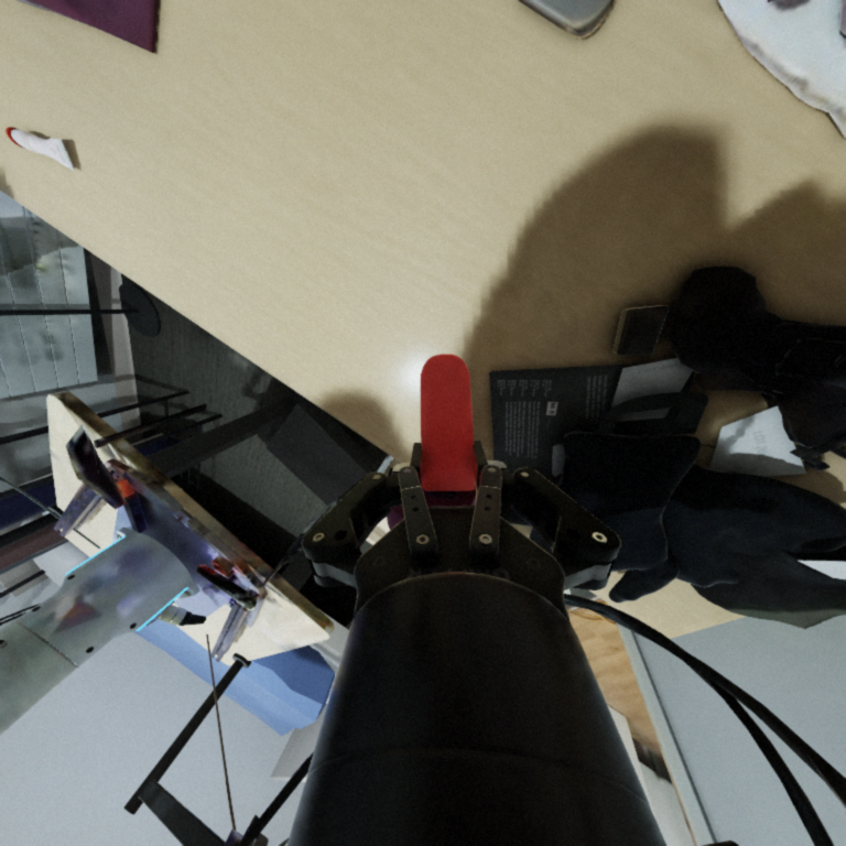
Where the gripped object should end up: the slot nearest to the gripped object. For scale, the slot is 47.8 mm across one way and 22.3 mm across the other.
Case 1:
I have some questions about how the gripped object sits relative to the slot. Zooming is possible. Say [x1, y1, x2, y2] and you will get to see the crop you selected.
[350, 320, 580, 550]
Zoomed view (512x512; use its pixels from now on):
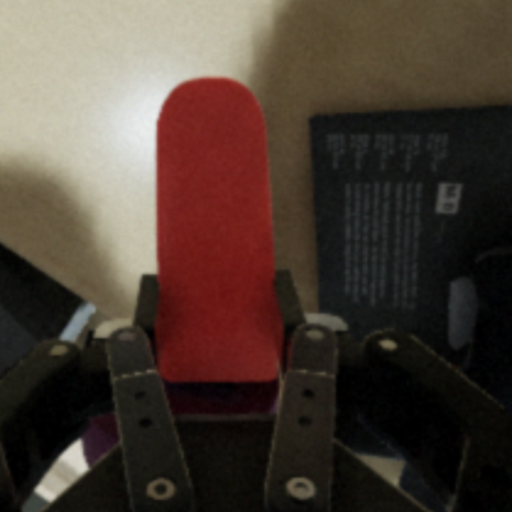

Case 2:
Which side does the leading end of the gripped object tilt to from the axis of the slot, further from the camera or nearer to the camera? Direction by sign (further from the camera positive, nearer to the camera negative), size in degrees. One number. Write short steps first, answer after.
If it were straight, the gripped object would be seen about 51° from end-on
It's seen about 57° from end-on
Its rear end leans 57 - 51 = 6° further from the camera, so its leading end points nearer to the camera
Final answer: -6

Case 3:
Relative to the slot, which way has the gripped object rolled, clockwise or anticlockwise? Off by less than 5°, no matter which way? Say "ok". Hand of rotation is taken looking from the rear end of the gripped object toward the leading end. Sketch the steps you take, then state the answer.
Across its leading end, its midline runs from (162, 369) to (276, 368)
Matched to the slot, that would run from (164, 362) to (276, 375)
So it's rolled about 13° anticlockwise
Final answer: anticlockwise

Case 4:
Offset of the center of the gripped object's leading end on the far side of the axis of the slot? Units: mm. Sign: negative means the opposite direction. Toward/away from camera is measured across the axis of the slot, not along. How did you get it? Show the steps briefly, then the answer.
Leading end at (218, 368), slot at (175, 369)
Gap along the axis ≈ 3.2 mm
Pushed straight in, it lands at (218, 375)
Its miss has a component of 5.8 px nearer to the camera
Scale that way ≈ 1.71 px/mm
Offset = 5.8 / 1.71 = 3.4 mm
Final answer: -3.4
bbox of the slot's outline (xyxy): [113, 345, 239, 397]
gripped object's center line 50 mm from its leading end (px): (215, 244)
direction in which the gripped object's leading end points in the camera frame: [0.06, 0.94, 0.32]
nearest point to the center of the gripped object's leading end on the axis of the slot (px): (175, 363)
